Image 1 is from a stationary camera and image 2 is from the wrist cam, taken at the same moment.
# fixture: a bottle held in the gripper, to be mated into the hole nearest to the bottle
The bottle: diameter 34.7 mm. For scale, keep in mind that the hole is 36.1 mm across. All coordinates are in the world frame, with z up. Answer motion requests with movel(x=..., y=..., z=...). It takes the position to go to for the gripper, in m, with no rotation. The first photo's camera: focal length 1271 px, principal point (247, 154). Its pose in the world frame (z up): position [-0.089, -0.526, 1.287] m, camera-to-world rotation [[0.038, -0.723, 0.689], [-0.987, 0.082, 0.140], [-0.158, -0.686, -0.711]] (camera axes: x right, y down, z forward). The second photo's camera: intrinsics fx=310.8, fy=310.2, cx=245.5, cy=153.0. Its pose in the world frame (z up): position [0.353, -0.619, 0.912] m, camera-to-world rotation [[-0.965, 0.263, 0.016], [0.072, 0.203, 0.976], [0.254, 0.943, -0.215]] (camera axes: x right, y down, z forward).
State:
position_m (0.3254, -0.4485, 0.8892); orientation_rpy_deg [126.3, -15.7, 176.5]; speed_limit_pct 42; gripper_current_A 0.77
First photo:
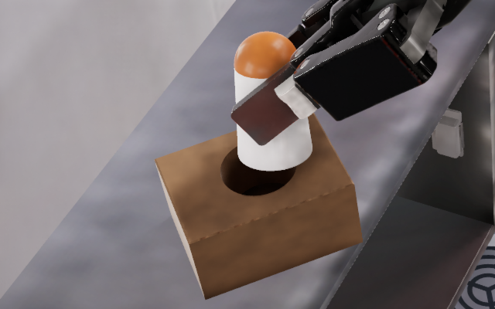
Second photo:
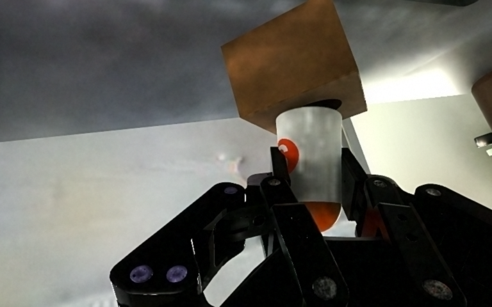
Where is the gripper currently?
(0.3254, -0.4485, 0.8892)

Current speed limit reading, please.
42%

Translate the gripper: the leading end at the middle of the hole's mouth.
movel(x=0.3215, y=-0.4400, z=0.8843)
